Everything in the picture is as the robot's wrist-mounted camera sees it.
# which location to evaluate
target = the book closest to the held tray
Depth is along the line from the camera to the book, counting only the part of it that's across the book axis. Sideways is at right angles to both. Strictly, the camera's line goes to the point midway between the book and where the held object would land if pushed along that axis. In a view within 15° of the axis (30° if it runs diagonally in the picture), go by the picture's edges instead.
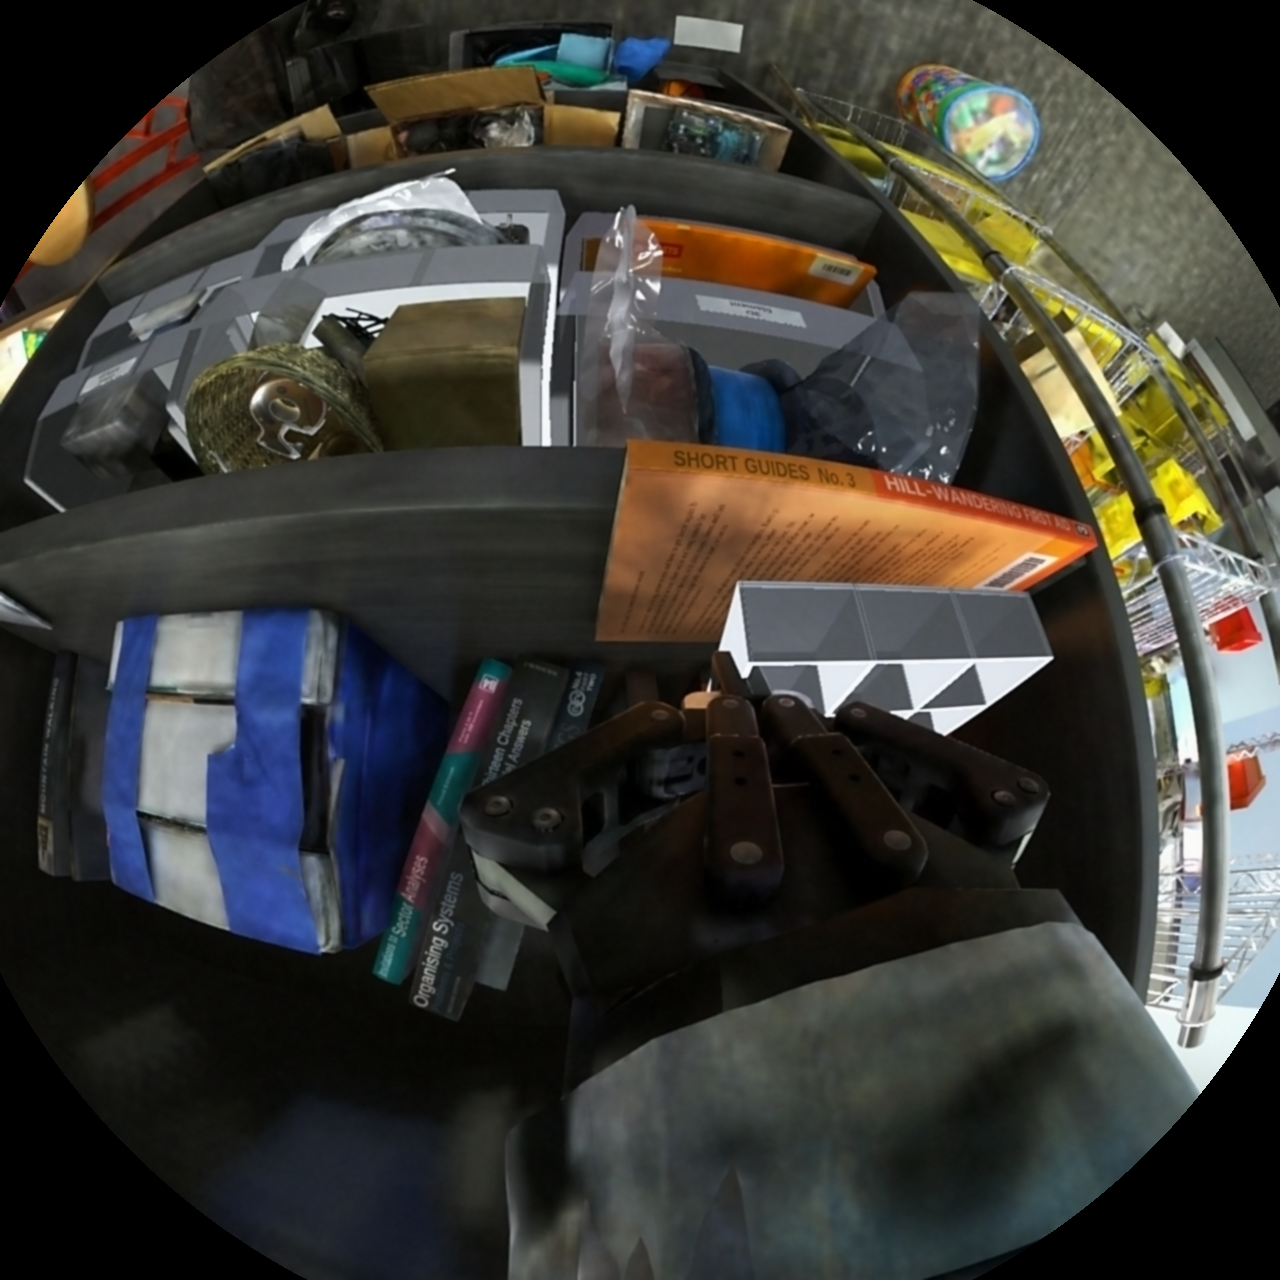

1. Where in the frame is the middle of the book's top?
(849, 592)
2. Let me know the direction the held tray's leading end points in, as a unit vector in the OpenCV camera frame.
[0.00, -0.88, 0.48]
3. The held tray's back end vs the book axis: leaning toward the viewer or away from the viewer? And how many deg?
10.5° toward
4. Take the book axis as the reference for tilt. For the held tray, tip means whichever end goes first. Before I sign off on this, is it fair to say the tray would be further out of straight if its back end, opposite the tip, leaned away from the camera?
No
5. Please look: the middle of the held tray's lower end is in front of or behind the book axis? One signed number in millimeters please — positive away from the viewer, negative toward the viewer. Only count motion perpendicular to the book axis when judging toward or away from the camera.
-9
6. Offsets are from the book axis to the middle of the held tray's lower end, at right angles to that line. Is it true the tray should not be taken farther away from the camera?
No
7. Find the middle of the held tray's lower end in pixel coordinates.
(859, 648)
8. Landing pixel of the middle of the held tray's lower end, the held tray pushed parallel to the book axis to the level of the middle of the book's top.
(847, 584)
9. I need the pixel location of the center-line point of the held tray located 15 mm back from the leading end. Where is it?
(866, 682)
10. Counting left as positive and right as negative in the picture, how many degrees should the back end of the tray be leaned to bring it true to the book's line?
2.3°
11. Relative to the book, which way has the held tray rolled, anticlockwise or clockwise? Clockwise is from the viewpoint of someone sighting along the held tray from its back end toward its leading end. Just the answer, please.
anticlockwise
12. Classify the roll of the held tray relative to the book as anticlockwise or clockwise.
anticlockwise
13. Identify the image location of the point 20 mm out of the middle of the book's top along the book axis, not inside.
(857, 635)
